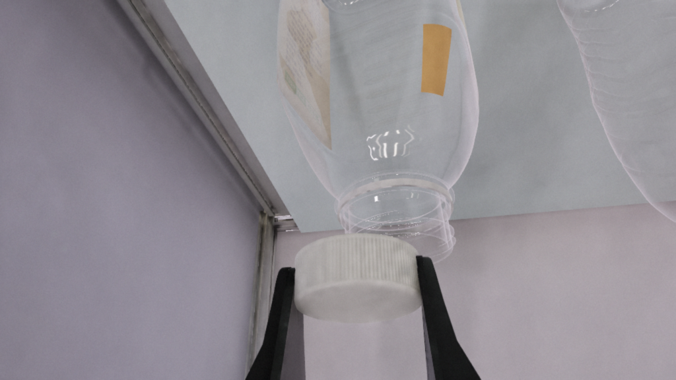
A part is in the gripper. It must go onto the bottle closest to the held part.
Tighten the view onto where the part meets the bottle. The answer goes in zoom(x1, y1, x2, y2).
zoom(210, 50, 540, 380)
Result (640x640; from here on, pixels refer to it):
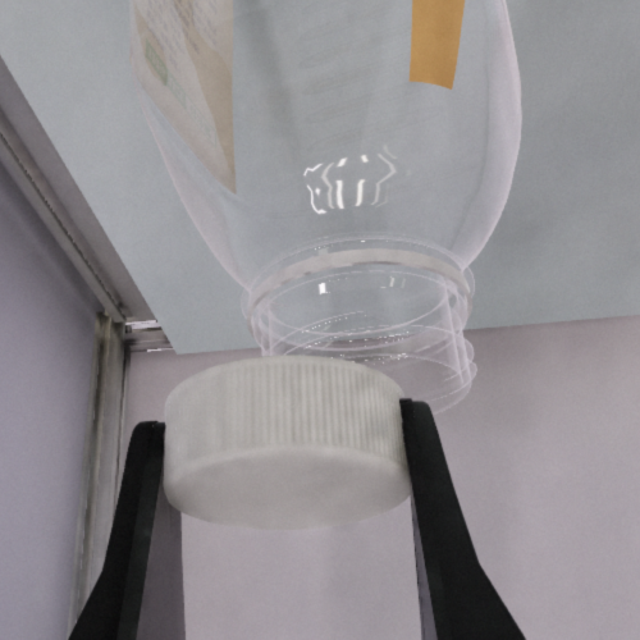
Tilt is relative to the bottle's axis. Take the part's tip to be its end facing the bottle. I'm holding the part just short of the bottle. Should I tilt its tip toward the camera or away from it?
Toward the camera.
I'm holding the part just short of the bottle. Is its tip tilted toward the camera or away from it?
Away from the camera.
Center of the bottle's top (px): (366, 395)
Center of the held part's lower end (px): (284, 409)
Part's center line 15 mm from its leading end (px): (287, 492)
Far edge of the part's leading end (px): (292, 452)
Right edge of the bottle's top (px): (471, 388)
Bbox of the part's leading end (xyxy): [165, 354, 405, 452]
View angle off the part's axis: 66 deg
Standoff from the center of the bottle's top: 0.0022 m
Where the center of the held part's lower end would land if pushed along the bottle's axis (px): (284, 398)
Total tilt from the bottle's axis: 4 deg
